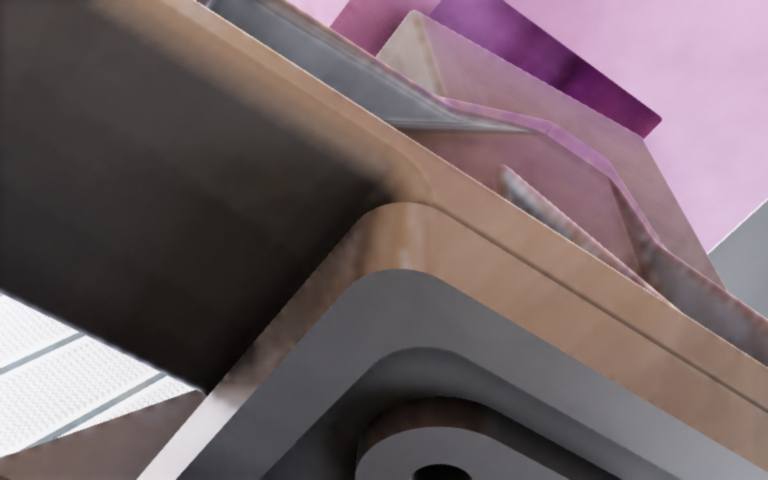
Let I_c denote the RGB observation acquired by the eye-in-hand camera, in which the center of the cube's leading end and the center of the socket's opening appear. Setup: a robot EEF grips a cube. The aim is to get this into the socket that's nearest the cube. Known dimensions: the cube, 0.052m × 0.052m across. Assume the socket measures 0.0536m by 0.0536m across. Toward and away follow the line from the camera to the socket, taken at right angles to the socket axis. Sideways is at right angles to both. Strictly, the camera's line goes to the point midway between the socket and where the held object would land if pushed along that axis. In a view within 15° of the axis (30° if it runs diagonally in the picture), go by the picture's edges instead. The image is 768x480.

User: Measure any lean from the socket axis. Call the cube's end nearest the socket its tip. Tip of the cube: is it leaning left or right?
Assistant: Right.
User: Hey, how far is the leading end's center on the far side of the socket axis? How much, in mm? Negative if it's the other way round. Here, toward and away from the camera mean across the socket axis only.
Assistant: -4.0
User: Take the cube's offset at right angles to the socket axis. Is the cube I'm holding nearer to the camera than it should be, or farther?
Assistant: It's nearer than it should be.
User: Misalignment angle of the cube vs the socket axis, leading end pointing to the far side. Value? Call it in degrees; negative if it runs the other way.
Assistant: -3
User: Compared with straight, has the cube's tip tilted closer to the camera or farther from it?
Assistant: Closer to the camera.
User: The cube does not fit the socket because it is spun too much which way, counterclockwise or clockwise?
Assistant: counterclockwise
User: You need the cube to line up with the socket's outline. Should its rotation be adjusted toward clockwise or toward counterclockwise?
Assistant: It should be adjusted toward clockwise.
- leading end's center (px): (442, 182)
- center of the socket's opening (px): (473, 162)
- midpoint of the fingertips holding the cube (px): (453, 265)
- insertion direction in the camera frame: [-0.23, -0.63, 0.74]
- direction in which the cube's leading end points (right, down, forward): [-0.15, -0.71, 0.69]
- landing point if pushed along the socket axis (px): (433, 164)
